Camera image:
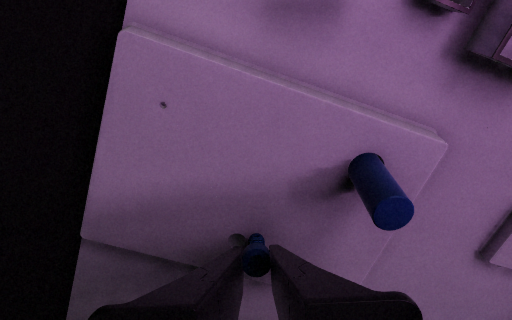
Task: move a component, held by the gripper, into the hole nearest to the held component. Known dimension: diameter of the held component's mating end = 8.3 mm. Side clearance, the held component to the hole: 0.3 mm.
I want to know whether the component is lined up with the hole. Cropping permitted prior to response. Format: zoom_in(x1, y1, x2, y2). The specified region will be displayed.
zoom_in(210, 210, 320, 320)
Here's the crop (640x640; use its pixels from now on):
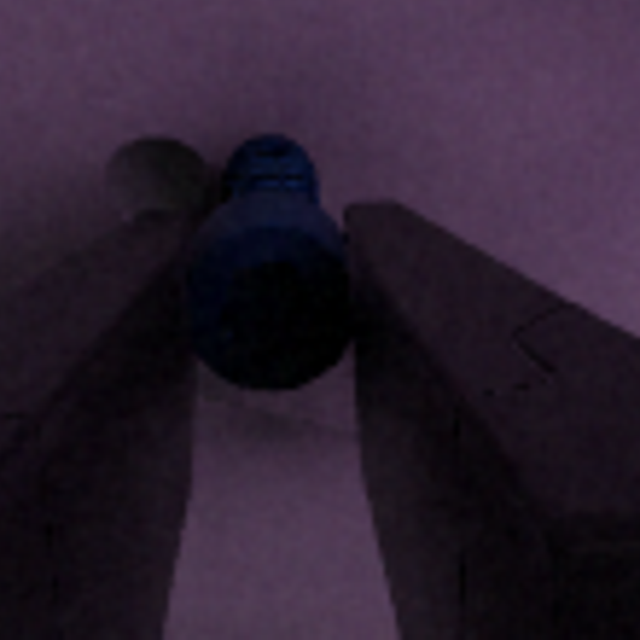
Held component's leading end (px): (269, 181)
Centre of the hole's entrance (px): (155, 179)
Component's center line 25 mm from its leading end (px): (273, 295)
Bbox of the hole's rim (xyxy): [104, 138, 206, 220]
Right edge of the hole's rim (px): (207, 178)
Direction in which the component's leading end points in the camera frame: [-0.01, -0.12, 0.99]
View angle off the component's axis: 19.4°
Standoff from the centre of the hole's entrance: 3.2 mm
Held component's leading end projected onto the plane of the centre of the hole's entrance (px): (268, 157)
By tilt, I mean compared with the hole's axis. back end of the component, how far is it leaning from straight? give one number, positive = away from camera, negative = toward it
-19.4°
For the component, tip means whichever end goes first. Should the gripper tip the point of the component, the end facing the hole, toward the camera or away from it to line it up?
Toward the camera
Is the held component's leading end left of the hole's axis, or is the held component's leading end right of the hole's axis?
Right
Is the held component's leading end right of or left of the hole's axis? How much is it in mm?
Right, 9.9 mm
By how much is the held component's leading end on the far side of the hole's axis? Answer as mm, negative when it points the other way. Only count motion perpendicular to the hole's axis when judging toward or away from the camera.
-2.2
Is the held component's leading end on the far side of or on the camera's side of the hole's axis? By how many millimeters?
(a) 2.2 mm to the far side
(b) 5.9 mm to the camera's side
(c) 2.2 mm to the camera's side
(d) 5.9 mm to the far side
c
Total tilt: 19.5°
